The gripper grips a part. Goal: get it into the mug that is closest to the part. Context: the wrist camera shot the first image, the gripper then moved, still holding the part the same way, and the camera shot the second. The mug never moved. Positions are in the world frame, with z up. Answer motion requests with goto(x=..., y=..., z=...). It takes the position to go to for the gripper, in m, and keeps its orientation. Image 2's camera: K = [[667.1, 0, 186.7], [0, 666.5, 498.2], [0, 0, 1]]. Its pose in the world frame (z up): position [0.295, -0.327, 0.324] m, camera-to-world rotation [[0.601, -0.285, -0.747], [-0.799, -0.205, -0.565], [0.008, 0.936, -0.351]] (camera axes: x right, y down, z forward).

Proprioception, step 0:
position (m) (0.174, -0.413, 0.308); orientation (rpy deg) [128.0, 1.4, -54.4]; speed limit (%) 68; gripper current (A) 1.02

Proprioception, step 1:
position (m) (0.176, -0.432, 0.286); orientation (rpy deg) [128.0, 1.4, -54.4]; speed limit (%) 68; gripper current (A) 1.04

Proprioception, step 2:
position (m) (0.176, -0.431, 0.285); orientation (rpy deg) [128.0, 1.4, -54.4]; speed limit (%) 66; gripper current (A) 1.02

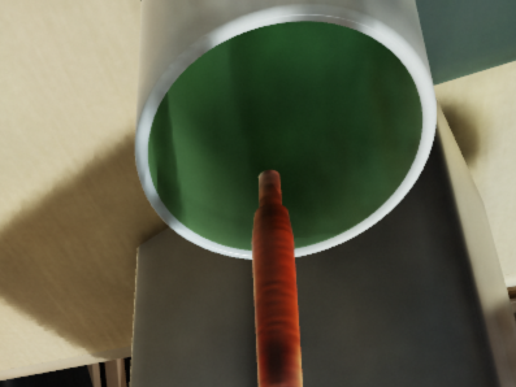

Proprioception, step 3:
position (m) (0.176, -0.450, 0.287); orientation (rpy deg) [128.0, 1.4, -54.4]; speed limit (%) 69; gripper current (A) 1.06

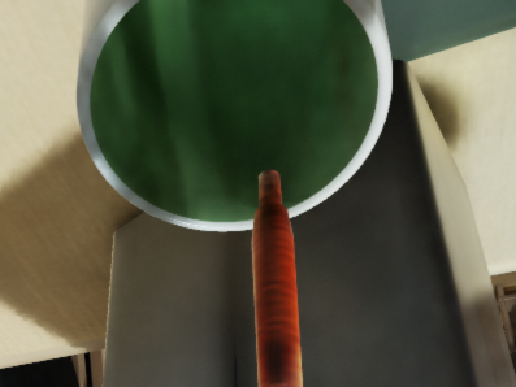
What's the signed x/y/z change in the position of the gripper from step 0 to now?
(0.002, -0.037, -0.021)

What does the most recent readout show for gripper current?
1.06 A
